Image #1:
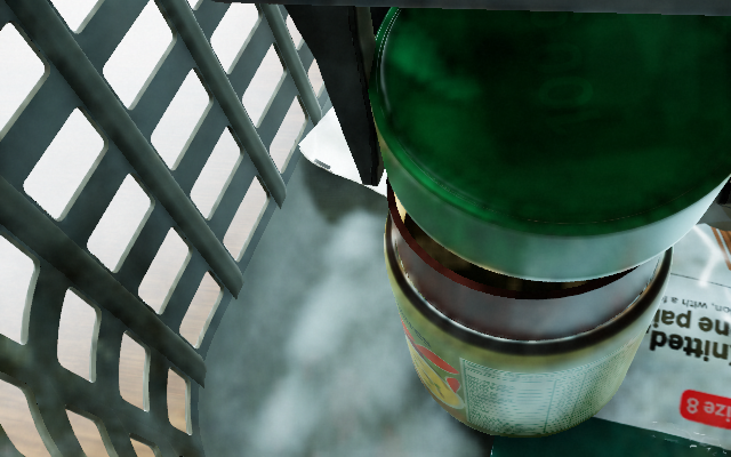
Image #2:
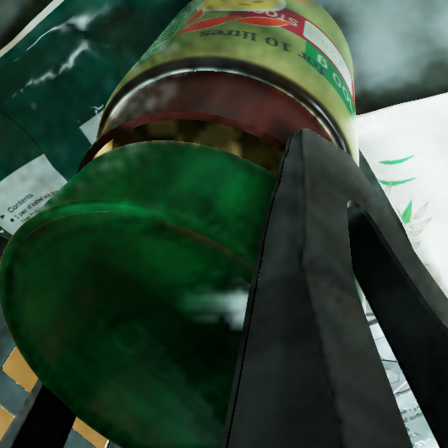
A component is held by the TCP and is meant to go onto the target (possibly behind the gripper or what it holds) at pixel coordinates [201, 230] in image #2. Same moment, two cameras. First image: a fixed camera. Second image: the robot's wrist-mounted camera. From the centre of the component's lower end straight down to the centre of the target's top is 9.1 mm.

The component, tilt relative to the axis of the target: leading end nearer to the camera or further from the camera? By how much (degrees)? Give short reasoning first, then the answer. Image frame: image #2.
Leading end at (198, 281)
20 mm back along its center line: (157, 361)
If it were straight, that would be at (171, 368)
The difference has a component of 1.5 px nearer to the camera
At about 3.32 px/mm, that's 1.5 / 3.32 = 0.5 mm
Its tail end leans asin(0.5 / 20) = 1° that way, so its leading end points further from the camera
Answer: Further, 1 degree
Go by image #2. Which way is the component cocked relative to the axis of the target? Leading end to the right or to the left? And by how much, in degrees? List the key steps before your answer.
Leading end at (198, 281)
20 mm back along its center line: (157, 361)
If it were straight, that would be at (171, 368)
The difference has a component of 15.3 px to the left
At about 5.75 px/mm, that's 15.3 / 5.75 = 2.7 mm
Its tail end leans asin(2.7 / 20) = 8° that way, so its leading end points to the right
Answer: Right, 8 degrees
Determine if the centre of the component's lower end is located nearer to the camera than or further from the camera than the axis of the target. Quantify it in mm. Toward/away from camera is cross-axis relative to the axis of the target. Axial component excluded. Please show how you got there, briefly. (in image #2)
Image #2: leading end at (198, 281), target at (201, 230)
Image #1: leading end at (546, 127), target at (526, 173)
Let g be the gap along the axis, d the offset away from image #2's camera, and s the offset to the right in image #2
s ≈ 2.6 mm
In image #2 it looks 9.9 mm out along the axis: 0.7 g + 0.71 d - 0.01 s = 9.9
In image #1 it looks 3.1 mm across the axis (right is positive): 0.87 d - 0.49 s = 3.1
Solving: g = 9.1 mm, d = 5.0 mm
Answer: Further, 5.0 mm
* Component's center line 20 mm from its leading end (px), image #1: (558, 61)
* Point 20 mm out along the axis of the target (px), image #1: (531, 105)
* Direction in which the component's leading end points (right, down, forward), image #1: [0.13, 0.44, 0.89]
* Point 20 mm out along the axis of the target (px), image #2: (176, 304)
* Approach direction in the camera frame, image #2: [0.22, -0.51, 0.83]
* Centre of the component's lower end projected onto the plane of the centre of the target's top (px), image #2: (207, 250)
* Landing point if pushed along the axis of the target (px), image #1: (543, 157)
